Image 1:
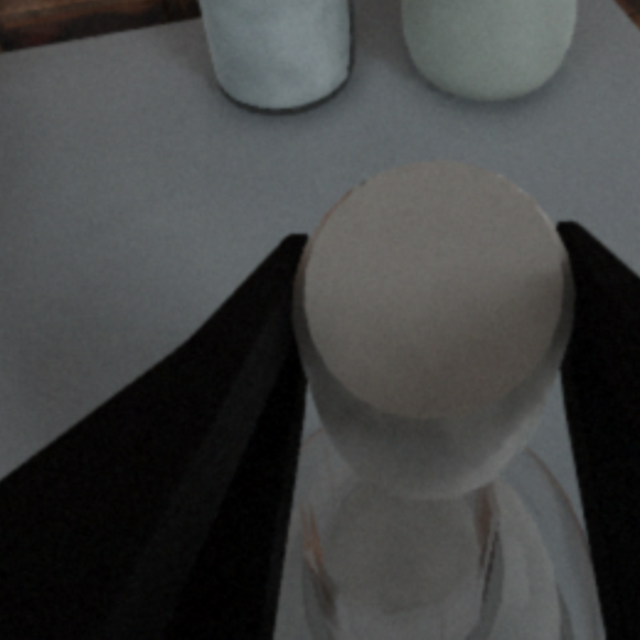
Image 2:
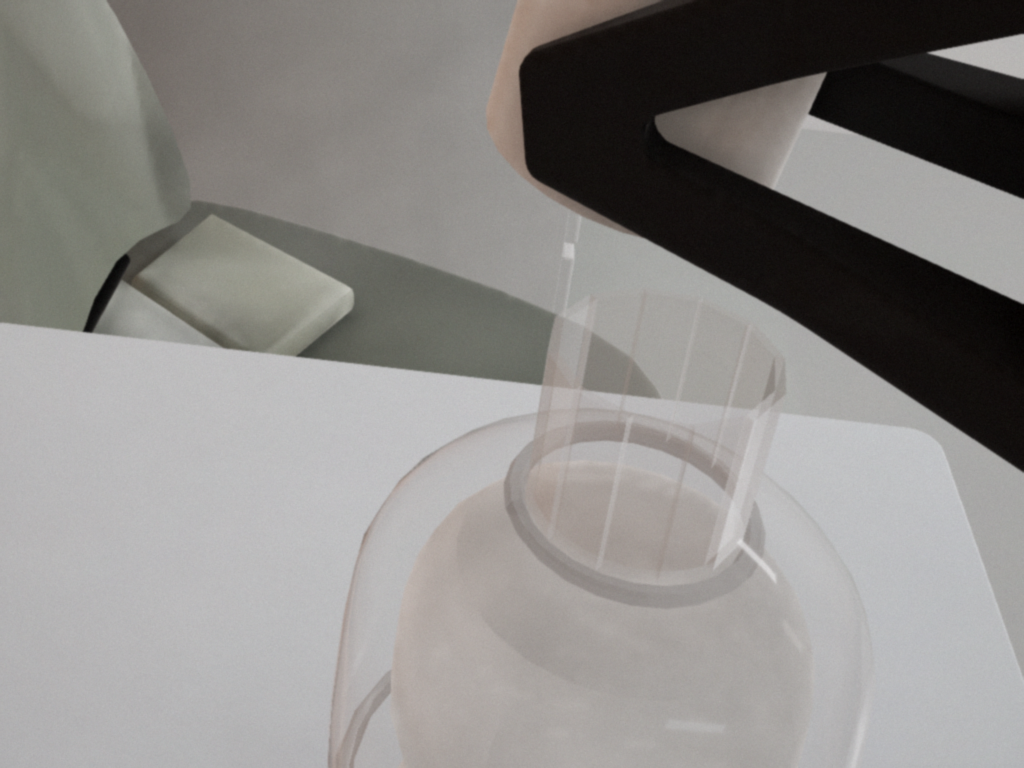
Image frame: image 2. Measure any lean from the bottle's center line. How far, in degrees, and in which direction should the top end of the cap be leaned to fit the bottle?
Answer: 10° to the left
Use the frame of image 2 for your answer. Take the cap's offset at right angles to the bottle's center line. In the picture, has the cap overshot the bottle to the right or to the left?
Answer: It has overshot to the left.
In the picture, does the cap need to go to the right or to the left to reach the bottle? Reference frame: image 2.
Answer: It needs to go to the right.
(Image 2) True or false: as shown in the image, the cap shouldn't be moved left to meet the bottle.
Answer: True
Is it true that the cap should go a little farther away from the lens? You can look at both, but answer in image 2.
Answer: No
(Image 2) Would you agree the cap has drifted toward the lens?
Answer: No
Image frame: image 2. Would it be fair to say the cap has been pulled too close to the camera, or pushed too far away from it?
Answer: pushed
